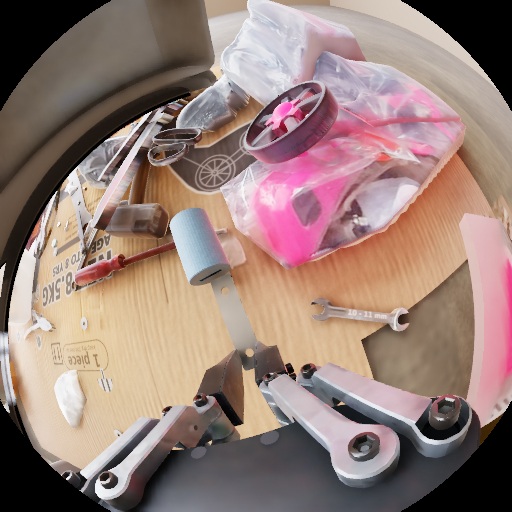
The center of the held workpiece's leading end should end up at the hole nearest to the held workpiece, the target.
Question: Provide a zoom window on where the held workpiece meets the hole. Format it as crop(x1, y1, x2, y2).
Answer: crop(150, 250, 250, 350)
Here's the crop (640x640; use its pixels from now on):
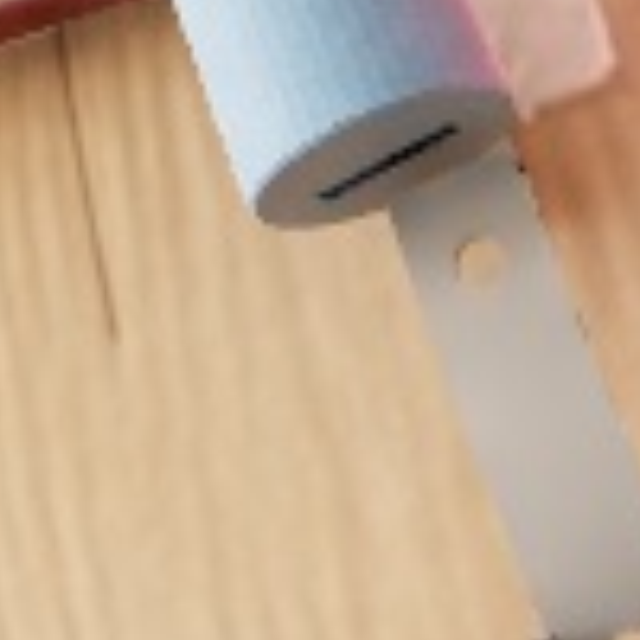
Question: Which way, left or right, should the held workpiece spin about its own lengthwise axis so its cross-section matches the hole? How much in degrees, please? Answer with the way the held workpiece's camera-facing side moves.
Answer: left, 3°
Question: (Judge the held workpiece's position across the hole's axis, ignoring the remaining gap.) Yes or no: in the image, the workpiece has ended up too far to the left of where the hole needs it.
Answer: No
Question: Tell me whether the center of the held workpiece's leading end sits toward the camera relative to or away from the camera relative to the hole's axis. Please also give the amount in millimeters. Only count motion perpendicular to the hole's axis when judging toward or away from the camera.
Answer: Unclear from this view: probably between 2.0 mm toward and 8.0 mm away. A closer look or another angle would help.
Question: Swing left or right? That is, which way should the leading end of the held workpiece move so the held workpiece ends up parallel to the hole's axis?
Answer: left
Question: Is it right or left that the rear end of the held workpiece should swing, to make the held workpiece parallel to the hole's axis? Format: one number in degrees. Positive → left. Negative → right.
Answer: -4
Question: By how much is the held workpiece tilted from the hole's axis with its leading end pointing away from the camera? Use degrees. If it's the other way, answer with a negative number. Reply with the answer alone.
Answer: 2
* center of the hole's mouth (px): (387, 163)
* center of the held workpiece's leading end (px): (448, 175)
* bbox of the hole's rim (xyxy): [314, 123, 461, 202]
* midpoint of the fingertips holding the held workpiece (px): (629, 631)
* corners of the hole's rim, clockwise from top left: (314, 197), (450, 123), (461, 129), (327, 202)
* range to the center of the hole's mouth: 14.6 cm
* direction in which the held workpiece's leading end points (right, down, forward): [-0.38, -0.85, 0.36]
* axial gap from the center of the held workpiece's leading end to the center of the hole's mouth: 3.5 mm
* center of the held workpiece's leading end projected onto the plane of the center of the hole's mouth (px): (436, 148)
